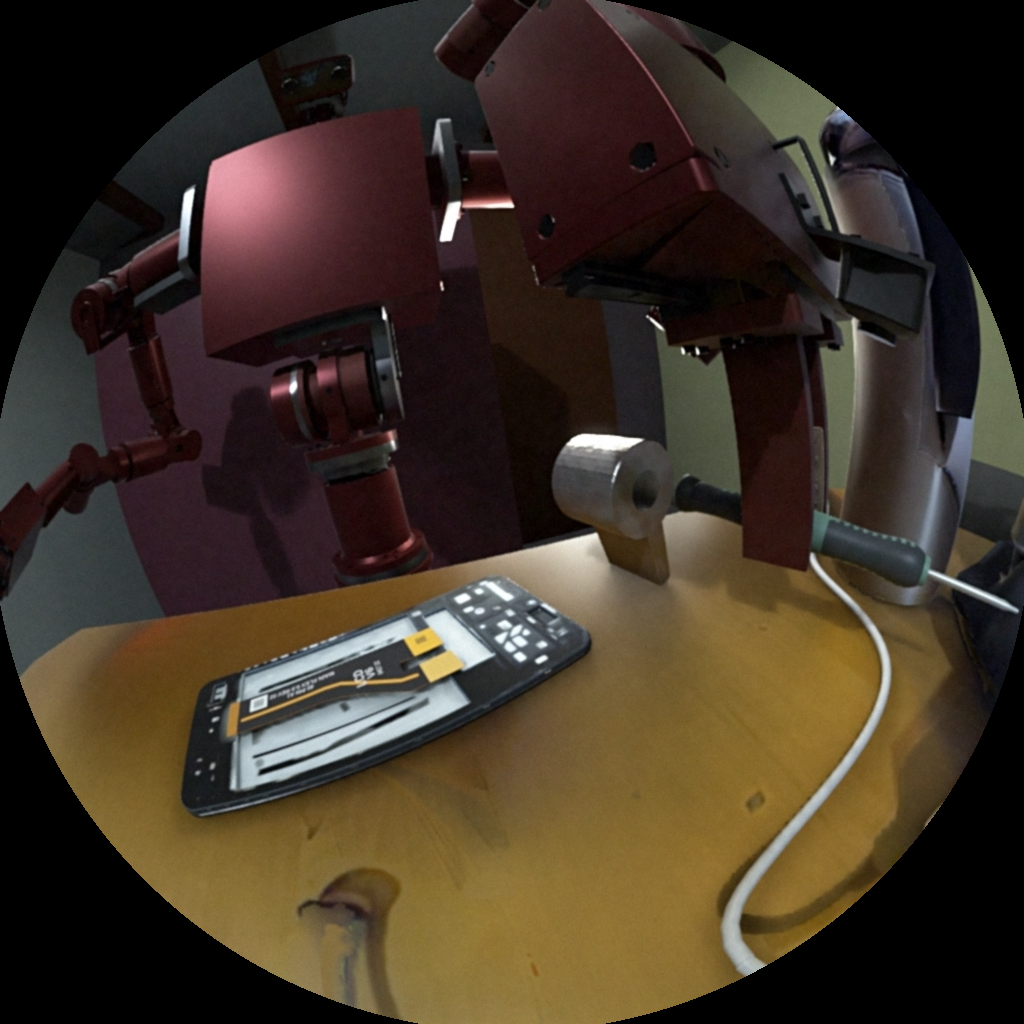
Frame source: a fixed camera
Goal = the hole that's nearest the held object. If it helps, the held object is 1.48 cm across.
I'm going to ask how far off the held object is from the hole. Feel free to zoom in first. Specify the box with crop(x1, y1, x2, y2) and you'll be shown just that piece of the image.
crop(610, 410, 790, 590)
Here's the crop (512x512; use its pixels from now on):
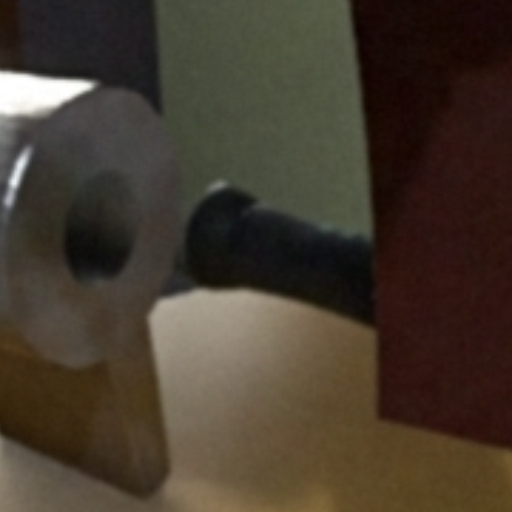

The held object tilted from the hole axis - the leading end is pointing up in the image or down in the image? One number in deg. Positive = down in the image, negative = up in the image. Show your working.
Leading end at (202, 232)
20 mm back along its center line: (326, 268)
If it were straight, that would be at (326, 261)
The difference has a component of 6.9 px down in the image
At about 7.89 px/mm, that's 6.9 / 7.89 = 0.9 mm
Its back end leans asin(0.9 / 20) = 3° that way, so its leading end points up in the image
Answer: -3

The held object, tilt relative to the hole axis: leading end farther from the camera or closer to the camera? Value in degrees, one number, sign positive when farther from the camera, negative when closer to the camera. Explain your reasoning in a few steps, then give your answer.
Leading end at (202, 232)
20 mm back along its center line: (326, 268)
If it were straight, that would be at (326, 261)
The difference has a component of 0.9 px farther from the camera
At about 3.18 px/mm, that's 0.9 / 3.18 = 0.3 mm
Its back end leans asin(0.3 / 20) = 1° that way, so its leading end points closer to the camera
Answer: -1

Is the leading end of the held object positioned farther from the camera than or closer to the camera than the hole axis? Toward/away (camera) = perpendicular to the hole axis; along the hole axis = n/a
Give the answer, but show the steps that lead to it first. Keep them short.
Leading end at (202, 232), hole at (102, 229)
Gap along the axis ≈ 9.4 mm
Pushed straight in, it lands at (150, 221)
Its miss has a component of 44.8 px farther from the camera
Scale that way ≈ 4.14 px/mm
Offset = 44.8 / 4.14 = 10.8 mm
Answer: Farther
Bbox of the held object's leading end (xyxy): [175, 184, 228, 280]
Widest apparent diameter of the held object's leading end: 97 px
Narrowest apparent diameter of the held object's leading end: 49 px
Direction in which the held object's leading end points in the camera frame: [-0.50, -0.26, 0.83]
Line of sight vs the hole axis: 52 degrees
